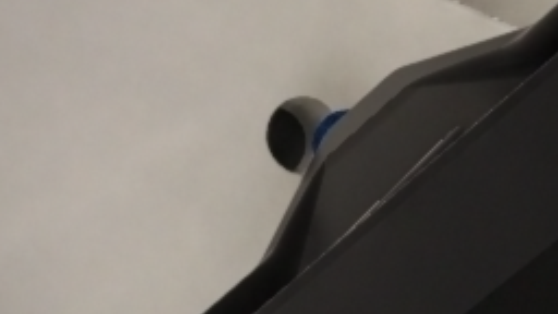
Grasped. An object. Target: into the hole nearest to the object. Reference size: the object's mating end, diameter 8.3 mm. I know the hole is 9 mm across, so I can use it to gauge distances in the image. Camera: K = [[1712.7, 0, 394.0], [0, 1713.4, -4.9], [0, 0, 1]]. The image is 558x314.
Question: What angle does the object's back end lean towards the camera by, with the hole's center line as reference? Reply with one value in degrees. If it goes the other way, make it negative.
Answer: 3

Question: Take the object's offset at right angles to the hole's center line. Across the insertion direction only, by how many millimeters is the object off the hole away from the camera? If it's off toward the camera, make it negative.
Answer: +3.0 mm

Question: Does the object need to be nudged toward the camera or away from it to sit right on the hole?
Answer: Toward it

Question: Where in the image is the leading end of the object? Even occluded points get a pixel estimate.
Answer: (344,144)

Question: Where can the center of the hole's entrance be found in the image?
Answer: (304,135)

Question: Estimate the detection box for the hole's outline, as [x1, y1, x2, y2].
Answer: [267, 97, 340, 173]

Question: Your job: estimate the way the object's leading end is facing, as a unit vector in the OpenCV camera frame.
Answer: [-0.31, -0.01, 0.95]

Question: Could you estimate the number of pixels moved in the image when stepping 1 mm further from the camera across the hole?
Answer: 8.1

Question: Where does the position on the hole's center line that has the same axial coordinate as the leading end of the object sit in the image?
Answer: (317,132)

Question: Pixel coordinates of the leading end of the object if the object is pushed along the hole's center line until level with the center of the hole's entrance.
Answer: (331,147)
